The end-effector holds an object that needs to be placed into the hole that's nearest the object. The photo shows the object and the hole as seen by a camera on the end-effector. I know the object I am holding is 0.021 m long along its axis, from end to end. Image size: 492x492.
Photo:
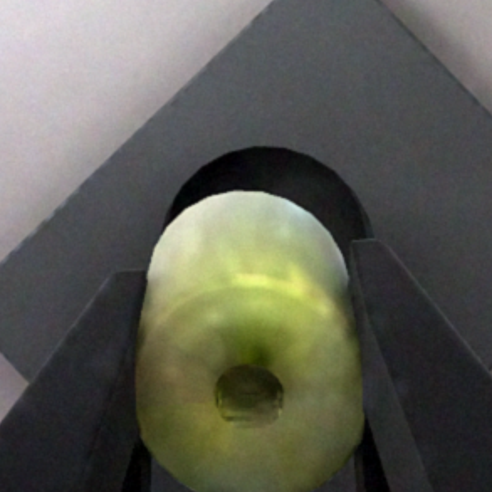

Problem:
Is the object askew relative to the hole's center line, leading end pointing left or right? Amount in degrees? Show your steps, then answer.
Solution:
Leading end at (248, 289)
20 mm back along its center line: (248, 386)
If it were straight, that would be at (249, 331)
The difference has a component of 0.7 px left
At about 12.35 px/mm, that's 0.7 / 12.35 = 0.1 mm
Its tail end leans asin(0.1 / 20) = 0° that way
Answer: 0 degrees
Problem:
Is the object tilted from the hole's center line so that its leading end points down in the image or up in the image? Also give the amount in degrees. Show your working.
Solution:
Leading end at (248, 289)
20 mm back along its center line: (248, 386)
If it were straight, that would be at (249, 331)
The difference has a component of 56.2 px down in the image
At about 12.71 px/mm, that's 56.2 / 12.71 = 4.4 mm
Its tail end leans asin(4.4 / 20) = 13° that way, so its leading end points up in the image
Answer: Up, 13 degrees
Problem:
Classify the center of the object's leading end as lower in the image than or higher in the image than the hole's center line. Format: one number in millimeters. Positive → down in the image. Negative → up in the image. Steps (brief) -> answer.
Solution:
Leading end at (248, 289), hole at (268, 259)
Gap along the axis ≈ 23.1 mm
Pushed straight in, it lands at (248, 256)
Its miss has a component of 3.4 px up in the image
Scale that way ≈ 8.74 px/mm
Offset = 3.4 / 8.74 = 0.4 mm
Answer: -0.4
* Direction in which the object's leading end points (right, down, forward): [-0.02, -0.12, 0.99]
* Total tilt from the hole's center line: 13 degrees
